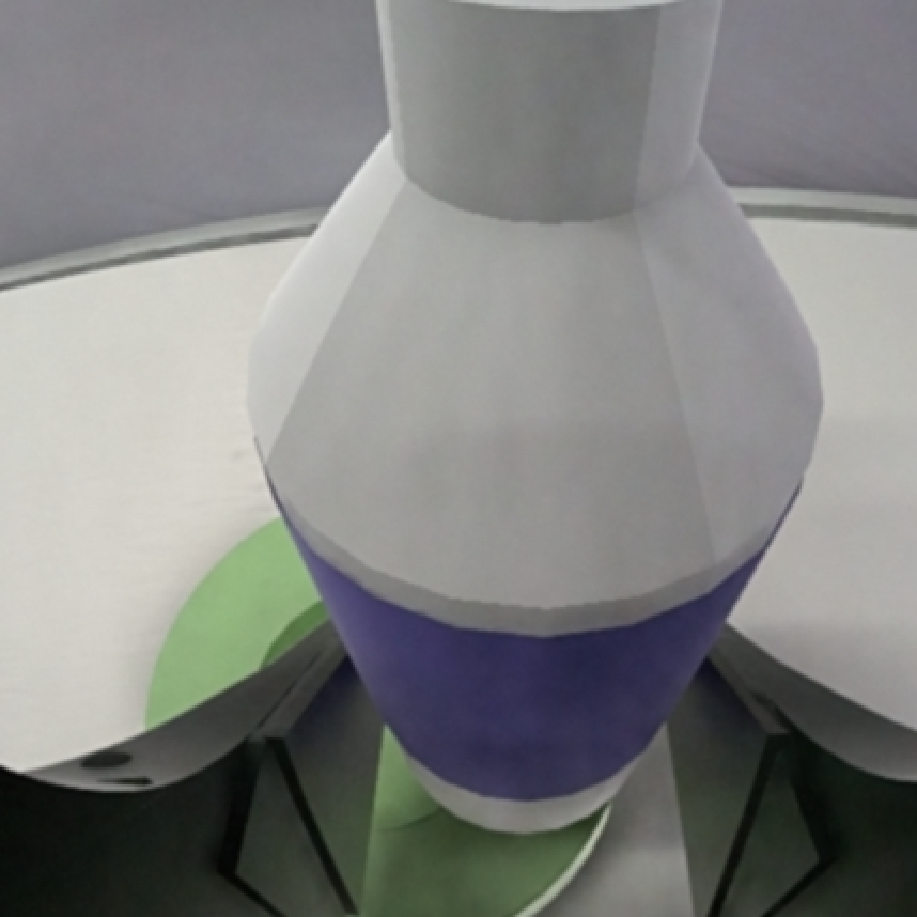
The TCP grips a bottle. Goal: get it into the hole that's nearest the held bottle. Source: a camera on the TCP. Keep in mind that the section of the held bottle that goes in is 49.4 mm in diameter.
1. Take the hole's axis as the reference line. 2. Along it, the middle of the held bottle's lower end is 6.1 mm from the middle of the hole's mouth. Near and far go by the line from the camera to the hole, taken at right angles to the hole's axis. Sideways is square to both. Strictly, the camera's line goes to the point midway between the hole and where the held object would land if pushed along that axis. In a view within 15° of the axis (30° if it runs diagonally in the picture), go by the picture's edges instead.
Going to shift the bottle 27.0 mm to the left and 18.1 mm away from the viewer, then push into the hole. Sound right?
Not yet. Swing the bottle's upper end 3.7° to the left and 2.0° away from the viewer, pivoting on its bottom. Then make that move, and guide it straight in.
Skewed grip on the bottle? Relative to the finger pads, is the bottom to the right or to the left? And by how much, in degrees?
Left, 1.0°
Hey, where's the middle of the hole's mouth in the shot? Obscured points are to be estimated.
[370, 701]
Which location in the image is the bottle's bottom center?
[522, 708]
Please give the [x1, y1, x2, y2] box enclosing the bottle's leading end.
[396, 593, 647, 833]
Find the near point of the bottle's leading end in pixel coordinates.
[581, 819]
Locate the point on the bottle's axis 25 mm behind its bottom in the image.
[523, 665]
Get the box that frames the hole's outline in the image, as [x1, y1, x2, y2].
[249, 584, 500, 830]
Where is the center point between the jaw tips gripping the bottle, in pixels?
[523, 602]
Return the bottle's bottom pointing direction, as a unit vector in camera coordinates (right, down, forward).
[0.00, 0.41, 0.91]
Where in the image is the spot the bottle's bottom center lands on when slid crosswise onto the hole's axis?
[363, 692]
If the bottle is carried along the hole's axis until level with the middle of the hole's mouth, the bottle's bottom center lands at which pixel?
[523, 717]
